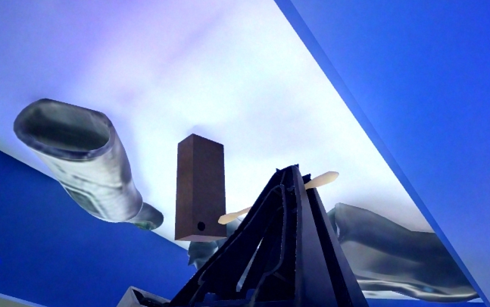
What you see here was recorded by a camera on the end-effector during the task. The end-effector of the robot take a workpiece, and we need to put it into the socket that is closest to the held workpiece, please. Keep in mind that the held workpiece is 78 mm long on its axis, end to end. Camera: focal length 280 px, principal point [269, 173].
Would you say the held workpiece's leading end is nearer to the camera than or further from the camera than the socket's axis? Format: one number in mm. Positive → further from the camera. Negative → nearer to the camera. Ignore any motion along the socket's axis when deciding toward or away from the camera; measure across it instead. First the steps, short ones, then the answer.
Leading end at [219, 221], socket at [201, 226]
Gap along the axis ≈ 14.1 mm
Pushed straight in, it lands at [204, 226]
Its miss has a component of 2.9 px further from the camera
Scale that way ≈ 1.36 px/mm
Offset = 2.9 / 1.36 = 2.1 mm
So: 2.1

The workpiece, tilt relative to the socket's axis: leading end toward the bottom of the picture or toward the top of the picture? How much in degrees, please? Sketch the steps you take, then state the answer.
Leading end at [219, 221]
50 mm back along its center line: [286, 194]
If it were straight, that would be at [286, 199]
The difference has a component of 5.1 px toward the top of the picture
At about 2.11 px/mm, that's 5.1 / 2.11 = 2.4 mm
Its rear end leans asin(2.4 / 50) = 3° that way, so its leading end points toward the bottom of the picture
So: down, 3 degrees

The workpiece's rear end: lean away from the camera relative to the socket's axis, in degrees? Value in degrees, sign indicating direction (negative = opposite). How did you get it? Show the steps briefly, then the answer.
Leading end at [219, 221]
50 mm back along its center line: [286, 194]
If it were straight, that would be at [286, 199]
The difference has a component of 2.3 px further from the camera
At about 1.21 px/mm, that's 2.3 / 1.21 = 1.9 mm
Its rear end leans asin(1.9 / 50) = 2° that way, so its leading end points nearer to the camera
So: 2

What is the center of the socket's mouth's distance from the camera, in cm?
17.7 cm

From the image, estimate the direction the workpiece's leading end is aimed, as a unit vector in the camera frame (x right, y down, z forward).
[-0.75, 0.36, 0.56]

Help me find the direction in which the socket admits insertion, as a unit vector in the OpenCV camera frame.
[-0.74, 0.31, 0.60]

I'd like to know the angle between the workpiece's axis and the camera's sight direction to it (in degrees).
43 degrees
